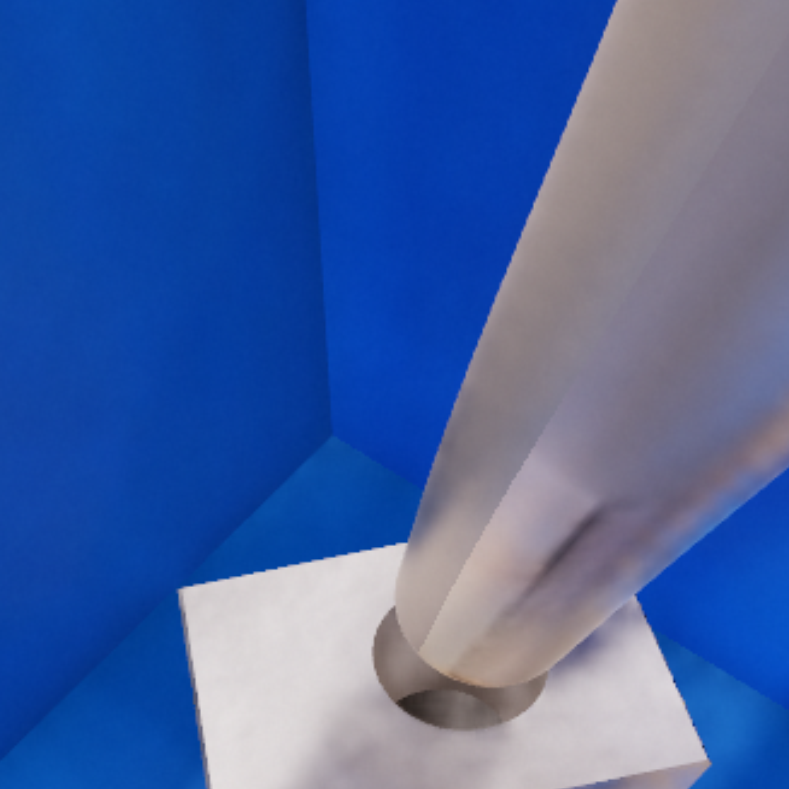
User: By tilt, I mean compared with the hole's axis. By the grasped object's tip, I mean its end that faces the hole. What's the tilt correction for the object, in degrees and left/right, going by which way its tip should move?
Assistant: 9° right
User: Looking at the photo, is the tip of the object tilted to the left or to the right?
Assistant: To the left.
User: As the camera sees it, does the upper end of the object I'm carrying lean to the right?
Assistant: Yes
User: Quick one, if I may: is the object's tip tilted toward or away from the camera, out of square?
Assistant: Away
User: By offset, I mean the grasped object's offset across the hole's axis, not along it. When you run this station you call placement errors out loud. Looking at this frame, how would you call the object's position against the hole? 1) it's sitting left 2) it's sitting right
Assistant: 2
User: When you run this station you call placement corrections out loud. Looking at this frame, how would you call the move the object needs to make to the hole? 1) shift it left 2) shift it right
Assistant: 1
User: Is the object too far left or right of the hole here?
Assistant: right
